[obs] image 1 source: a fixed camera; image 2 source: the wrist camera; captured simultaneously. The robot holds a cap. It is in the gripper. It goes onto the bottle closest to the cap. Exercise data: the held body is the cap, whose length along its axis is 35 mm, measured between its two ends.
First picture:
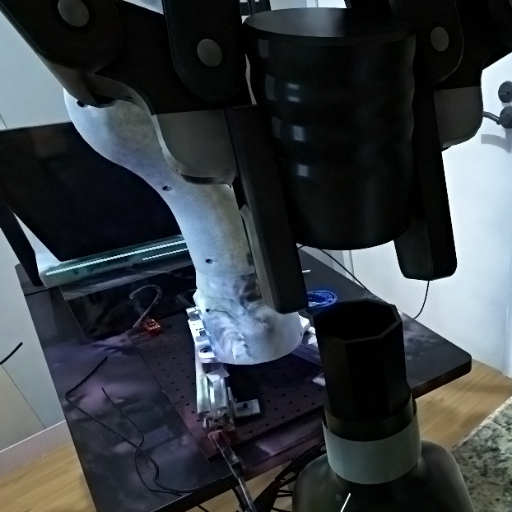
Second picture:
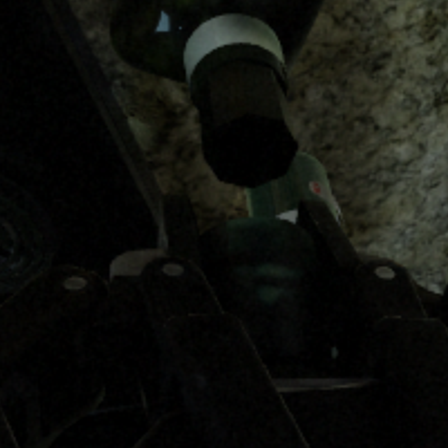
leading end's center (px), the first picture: x=344, y=217
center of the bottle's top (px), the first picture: x=356, y=319
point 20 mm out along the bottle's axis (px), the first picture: x=346, y=248
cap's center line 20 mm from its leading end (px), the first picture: x=336, y=118
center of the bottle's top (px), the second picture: x=250, y=152
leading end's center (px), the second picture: x=251, y=256
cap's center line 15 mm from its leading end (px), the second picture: x=257, y=310
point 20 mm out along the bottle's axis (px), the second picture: x=259, y=204
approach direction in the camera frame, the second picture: [0.04, -0.67, 0.74]
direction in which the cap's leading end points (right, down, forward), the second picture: [0.02, -0.76, 0.65]
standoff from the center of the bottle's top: 30.2 mm
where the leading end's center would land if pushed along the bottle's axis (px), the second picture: x=240, y=174
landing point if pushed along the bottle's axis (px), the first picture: x=360, y=333
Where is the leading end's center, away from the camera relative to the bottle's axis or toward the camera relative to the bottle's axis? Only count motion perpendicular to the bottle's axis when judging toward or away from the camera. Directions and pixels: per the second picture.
away
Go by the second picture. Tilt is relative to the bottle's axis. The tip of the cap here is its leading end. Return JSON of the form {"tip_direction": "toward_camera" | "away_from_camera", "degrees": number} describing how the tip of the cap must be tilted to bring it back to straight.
{"tip_direction": "away_from_camera", "degrees": 7.3}
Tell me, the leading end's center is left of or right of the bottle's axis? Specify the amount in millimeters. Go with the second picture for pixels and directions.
left, 3.8 mm
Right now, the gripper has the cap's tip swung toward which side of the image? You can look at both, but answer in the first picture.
Left
